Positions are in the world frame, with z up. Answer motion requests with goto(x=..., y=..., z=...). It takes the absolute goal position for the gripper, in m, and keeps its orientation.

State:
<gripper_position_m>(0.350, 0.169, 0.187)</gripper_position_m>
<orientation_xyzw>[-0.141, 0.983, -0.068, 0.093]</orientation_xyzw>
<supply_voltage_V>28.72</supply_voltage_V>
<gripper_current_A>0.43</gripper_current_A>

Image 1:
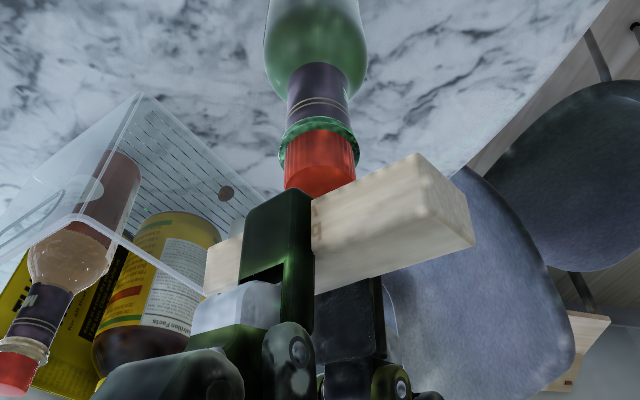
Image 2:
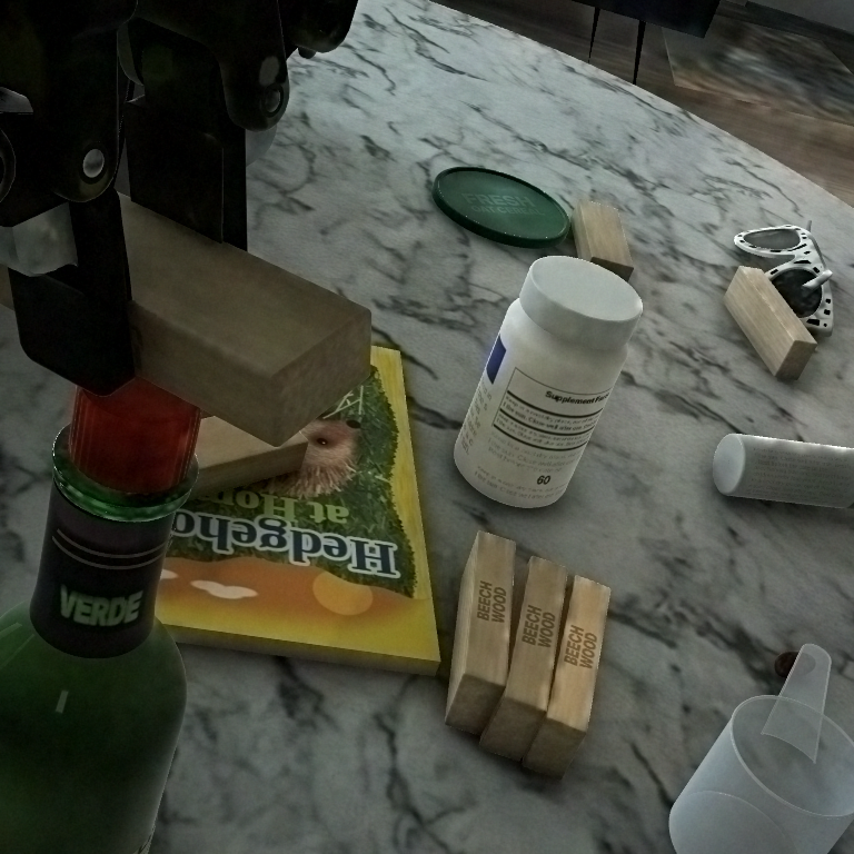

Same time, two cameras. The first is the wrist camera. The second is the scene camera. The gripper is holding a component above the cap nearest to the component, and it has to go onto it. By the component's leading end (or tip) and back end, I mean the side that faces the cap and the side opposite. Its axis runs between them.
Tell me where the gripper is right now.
(0.350, 0.169, 0.187)
